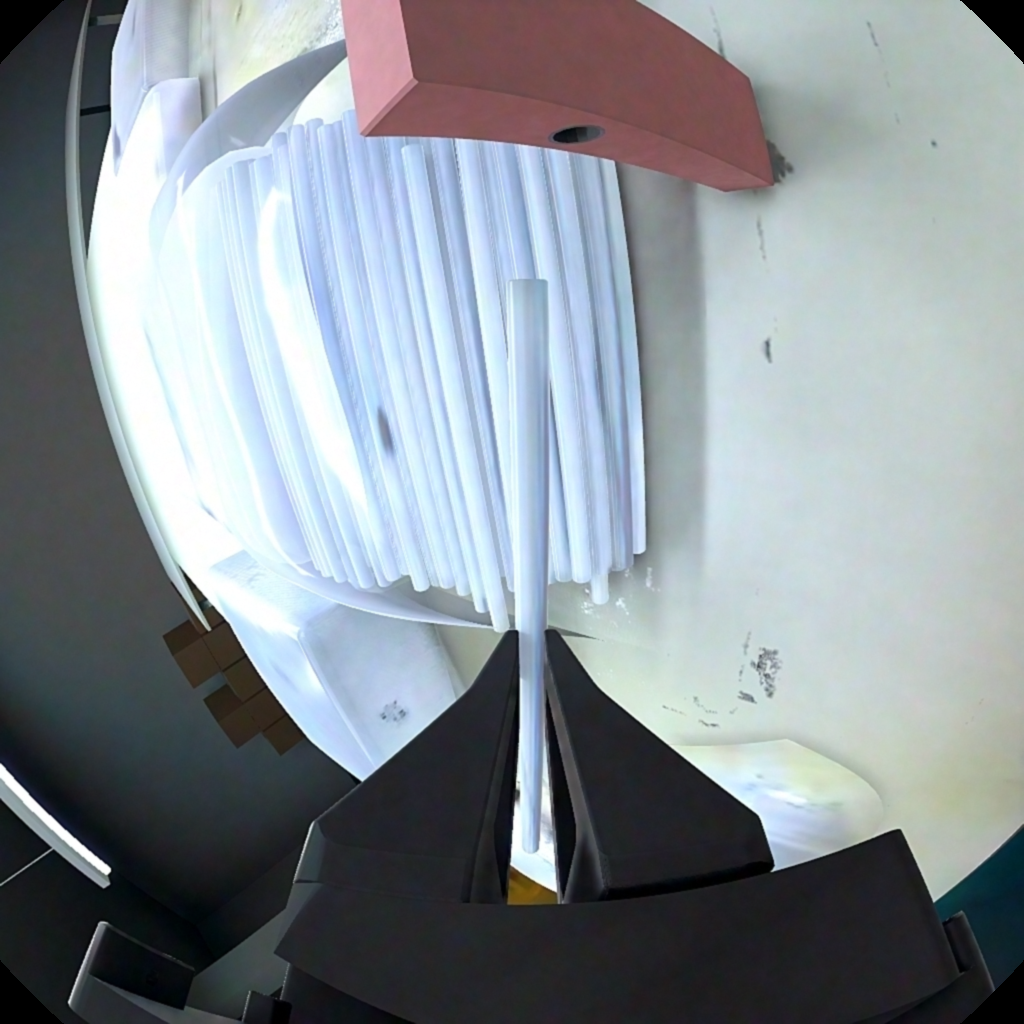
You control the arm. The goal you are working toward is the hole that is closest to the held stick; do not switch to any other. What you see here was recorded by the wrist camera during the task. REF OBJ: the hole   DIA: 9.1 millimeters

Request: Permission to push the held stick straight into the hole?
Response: No. Swing the held stick's back end 8.5° right, pivoting on its leading end. Move the held stick 13.9 mm right and 2.3 mm away from the camera. Then slide it straight in.
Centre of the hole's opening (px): (576, 135)
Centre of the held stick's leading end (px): (527, 279)
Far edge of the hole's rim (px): (576, 142)
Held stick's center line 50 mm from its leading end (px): (531, 525)
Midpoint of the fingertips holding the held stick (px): (531, 648)
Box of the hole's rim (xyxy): [552, 126, 600, 142]
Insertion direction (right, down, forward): [-0.17, -0.90, -0.41]
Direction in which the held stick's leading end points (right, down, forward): [-0.03, -0.90, -0.43]
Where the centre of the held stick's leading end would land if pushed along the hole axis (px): (501, 143)
